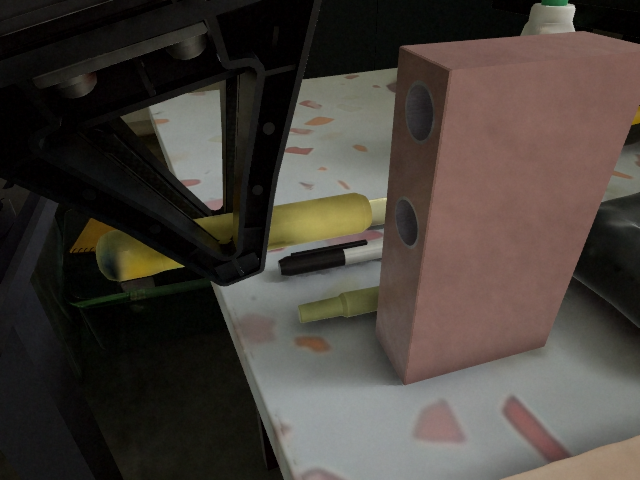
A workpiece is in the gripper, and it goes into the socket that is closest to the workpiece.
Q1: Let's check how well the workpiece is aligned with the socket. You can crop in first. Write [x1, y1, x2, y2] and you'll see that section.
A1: [220, 100, 430, 310]
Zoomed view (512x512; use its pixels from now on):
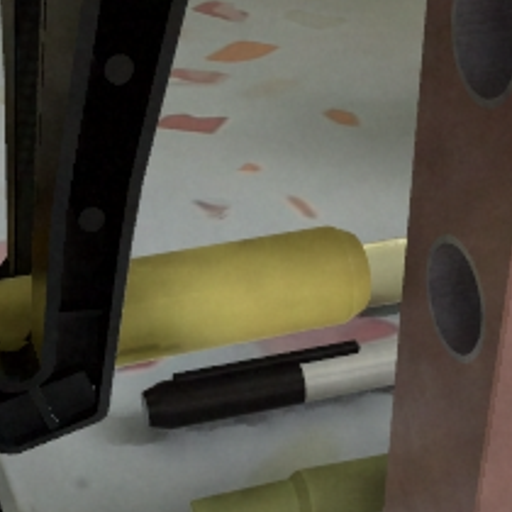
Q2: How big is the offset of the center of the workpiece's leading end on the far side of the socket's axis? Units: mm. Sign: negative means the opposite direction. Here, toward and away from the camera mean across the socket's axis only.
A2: +7
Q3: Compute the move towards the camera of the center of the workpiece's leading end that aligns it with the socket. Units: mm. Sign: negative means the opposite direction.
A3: +7
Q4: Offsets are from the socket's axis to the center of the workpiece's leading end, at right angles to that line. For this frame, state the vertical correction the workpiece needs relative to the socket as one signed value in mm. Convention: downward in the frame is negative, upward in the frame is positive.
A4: -6 mm
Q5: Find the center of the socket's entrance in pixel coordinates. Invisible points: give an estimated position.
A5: (454, 299)
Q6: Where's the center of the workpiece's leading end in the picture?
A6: (356, 270)
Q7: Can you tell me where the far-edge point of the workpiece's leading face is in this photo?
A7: (340, 274)
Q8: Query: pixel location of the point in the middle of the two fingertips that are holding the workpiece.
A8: (43, 367)
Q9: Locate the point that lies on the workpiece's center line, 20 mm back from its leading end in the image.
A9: (208, 297)
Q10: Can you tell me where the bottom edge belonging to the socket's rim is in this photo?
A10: (464, 355)
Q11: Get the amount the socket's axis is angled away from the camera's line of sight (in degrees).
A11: 65
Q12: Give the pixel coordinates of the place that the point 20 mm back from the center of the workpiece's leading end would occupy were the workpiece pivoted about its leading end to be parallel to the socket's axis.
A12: (207, 296)
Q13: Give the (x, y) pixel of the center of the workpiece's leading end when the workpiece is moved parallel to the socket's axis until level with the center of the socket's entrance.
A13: (425, 258)
